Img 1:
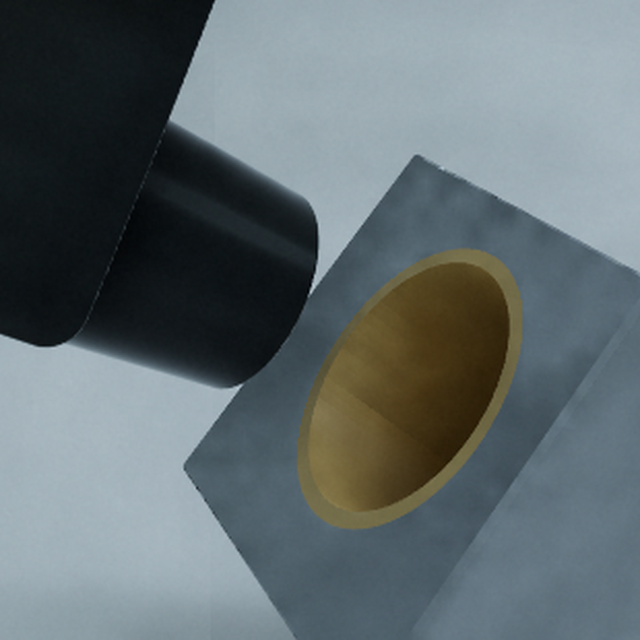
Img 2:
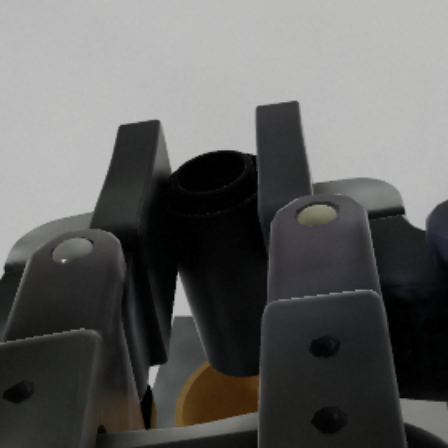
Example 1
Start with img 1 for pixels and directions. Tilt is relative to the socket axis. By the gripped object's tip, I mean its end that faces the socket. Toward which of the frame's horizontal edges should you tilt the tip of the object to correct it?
Toward the bottom edge
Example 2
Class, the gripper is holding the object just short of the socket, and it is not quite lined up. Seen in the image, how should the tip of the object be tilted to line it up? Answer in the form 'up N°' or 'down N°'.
down 11°
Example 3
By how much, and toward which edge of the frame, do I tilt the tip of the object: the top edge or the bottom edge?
11° toward the bottom edge
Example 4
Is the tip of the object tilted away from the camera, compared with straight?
Yes
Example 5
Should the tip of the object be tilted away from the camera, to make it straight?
No
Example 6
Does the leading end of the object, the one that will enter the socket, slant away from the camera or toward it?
away
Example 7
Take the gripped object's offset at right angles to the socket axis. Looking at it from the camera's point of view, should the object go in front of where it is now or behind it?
front
